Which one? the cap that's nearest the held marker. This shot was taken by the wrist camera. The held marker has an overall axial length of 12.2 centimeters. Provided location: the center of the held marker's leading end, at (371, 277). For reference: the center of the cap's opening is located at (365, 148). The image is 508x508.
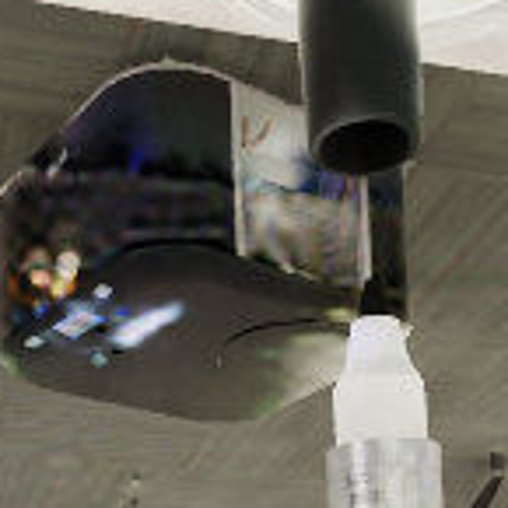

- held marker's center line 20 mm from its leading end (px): (380, 420)
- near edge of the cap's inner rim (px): (363, 120)
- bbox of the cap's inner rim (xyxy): [318, 119, 412, 173]
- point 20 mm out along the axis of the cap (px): (372, 280)
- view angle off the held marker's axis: 70 deg
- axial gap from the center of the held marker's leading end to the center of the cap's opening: 20.4 mm
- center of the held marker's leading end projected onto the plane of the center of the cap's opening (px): (364, 141)
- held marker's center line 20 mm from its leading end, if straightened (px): (379, 415)
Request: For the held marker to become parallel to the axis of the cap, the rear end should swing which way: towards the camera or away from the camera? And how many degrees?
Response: 6 deg towards
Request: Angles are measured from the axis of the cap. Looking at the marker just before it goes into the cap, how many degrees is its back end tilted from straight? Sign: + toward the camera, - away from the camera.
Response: -6°
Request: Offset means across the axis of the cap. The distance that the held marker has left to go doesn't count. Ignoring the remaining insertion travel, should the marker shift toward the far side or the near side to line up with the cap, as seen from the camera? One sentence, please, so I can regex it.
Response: It should shift toward the far side.
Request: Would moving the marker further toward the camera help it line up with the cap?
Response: No
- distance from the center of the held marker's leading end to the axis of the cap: 1.7 mm
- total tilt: 6 deg
